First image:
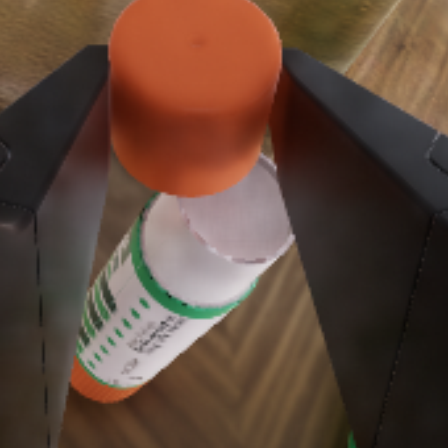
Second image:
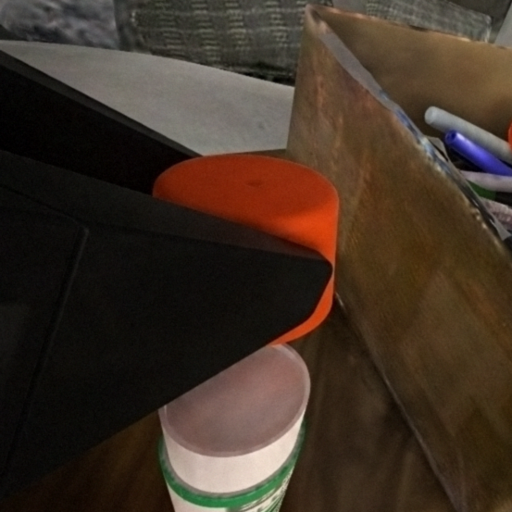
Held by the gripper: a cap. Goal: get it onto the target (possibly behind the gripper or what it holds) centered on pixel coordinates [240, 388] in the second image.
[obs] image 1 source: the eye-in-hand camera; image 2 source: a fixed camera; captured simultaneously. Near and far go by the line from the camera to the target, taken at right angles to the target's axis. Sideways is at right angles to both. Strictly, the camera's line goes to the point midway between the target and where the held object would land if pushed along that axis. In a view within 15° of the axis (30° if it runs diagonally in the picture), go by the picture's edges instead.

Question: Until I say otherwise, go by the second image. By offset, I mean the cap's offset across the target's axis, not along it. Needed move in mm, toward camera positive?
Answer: 14.1 mm
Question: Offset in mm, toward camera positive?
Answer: -14.1 mm
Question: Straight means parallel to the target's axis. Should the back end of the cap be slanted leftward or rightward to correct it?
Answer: It should be slanted rightward.
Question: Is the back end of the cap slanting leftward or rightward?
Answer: It slants leftward.
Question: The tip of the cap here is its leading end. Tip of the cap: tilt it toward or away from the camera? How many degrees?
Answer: Away, 15°
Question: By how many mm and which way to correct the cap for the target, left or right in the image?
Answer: 1.8 mm left
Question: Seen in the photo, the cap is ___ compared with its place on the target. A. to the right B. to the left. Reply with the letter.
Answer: A
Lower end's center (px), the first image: (186, 129)
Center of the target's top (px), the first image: (238, 199)
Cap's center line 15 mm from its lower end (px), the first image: (192, 74)
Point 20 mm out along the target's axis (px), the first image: (287, 143)
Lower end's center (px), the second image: (258, 298)
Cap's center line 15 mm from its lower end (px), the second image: (255, 228)
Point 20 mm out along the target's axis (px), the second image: (244, 325)
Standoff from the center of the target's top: 7.3 mm
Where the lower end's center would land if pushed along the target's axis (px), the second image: (256, 320)
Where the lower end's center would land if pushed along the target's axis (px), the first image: (173, 149)
